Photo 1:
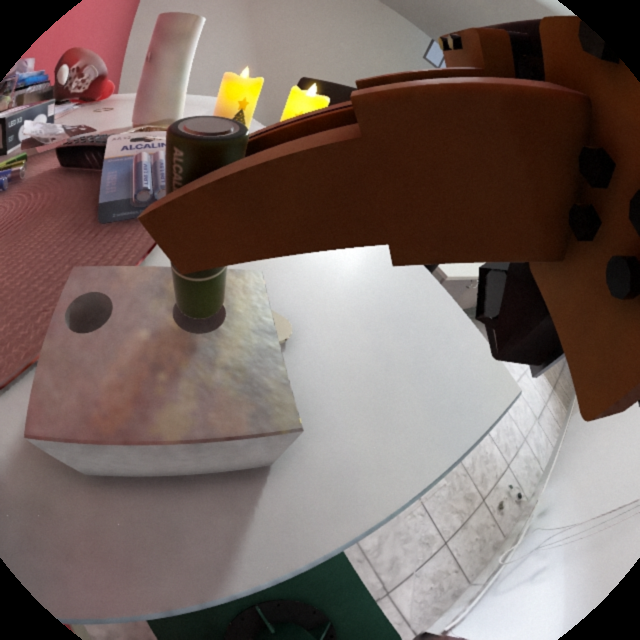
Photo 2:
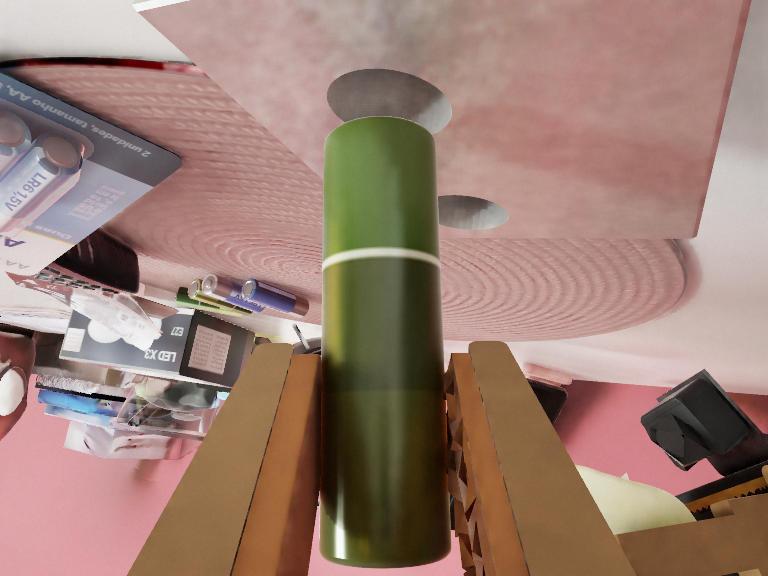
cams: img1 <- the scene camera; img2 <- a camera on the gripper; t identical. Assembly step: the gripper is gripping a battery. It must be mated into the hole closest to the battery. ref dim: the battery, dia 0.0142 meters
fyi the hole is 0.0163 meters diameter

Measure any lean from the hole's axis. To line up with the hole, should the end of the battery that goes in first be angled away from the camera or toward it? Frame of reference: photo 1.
toward

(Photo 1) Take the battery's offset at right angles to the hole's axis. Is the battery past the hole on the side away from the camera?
Yes

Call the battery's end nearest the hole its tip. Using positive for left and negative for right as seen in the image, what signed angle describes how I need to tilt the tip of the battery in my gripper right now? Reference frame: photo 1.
3°
